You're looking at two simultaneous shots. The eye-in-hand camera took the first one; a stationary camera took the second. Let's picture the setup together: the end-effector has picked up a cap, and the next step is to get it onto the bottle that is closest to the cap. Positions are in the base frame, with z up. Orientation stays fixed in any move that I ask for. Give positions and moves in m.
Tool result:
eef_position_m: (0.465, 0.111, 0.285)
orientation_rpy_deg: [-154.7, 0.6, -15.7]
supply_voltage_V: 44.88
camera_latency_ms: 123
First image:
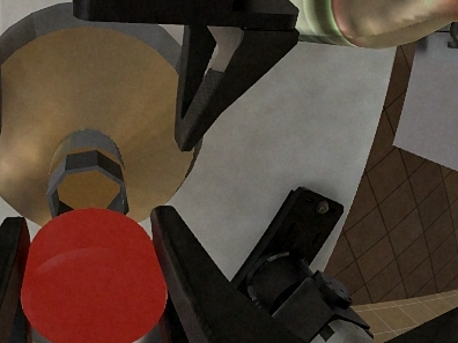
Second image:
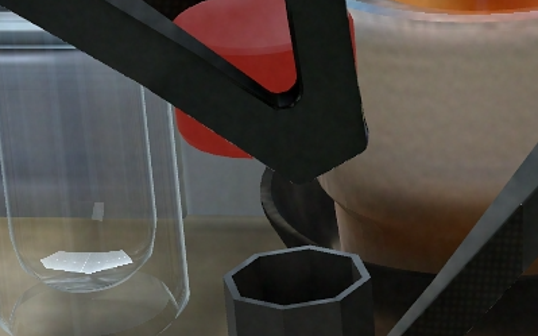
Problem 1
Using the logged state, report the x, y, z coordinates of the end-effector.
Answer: (0.465, 0.111, 0.285)

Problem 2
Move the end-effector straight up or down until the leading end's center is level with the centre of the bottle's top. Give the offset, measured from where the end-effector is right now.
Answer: (0.000, 0.000, -0.029)

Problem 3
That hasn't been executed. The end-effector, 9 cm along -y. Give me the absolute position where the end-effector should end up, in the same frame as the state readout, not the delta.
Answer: (0.465, 0.021, 0.285)
